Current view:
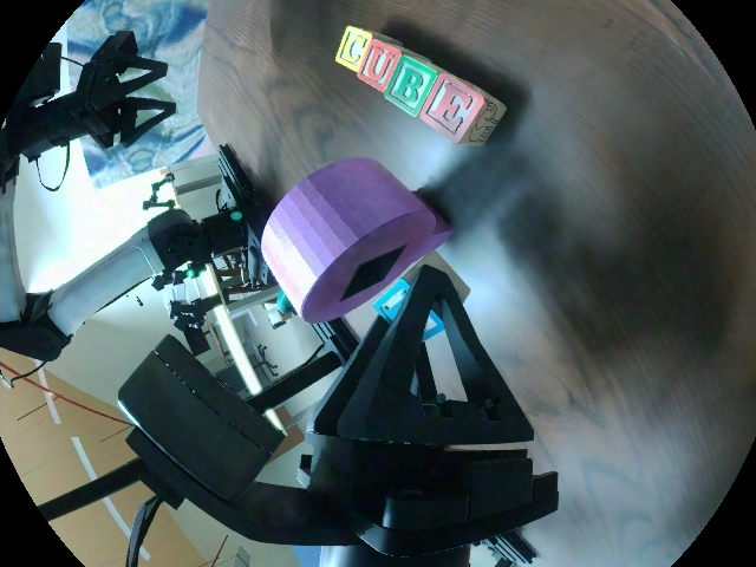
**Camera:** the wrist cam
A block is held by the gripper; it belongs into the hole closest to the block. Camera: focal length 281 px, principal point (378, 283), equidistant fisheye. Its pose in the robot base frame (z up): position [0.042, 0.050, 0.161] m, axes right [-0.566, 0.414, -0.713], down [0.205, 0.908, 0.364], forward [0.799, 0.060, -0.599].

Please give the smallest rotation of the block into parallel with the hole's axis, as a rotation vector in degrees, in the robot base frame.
[10, 4, 7]
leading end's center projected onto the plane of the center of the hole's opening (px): (386, 258)
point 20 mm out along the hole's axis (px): (396, 303)
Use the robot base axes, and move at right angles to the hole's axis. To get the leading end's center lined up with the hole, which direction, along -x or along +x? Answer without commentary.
+x
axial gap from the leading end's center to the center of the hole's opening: 12 mm
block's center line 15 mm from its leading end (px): (422, 299)
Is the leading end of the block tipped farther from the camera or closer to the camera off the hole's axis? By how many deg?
12.3° closer
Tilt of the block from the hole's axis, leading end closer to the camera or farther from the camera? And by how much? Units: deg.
12.3° closer
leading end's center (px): (402, 276)
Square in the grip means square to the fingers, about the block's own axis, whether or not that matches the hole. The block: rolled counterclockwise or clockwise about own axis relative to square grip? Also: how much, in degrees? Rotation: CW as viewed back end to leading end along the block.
1.3° clockwise
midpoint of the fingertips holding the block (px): (415, 288)
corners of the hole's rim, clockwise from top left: (360, 265), (404, 246), (382, 279), (342, 300)
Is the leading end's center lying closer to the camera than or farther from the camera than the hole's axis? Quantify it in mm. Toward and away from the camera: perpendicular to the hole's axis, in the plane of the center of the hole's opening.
5 mm closer
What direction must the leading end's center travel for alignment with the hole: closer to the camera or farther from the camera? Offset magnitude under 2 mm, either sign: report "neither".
farther
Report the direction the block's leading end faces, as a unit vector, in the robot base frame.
[0.27, -0.94, 0.19]
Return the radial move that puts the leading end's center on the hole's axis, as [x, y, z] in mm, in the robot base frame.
[10.1, 4.3, 4.3]
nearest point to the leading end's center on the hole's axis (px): (387, 291)
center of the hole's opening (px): (373, 273)
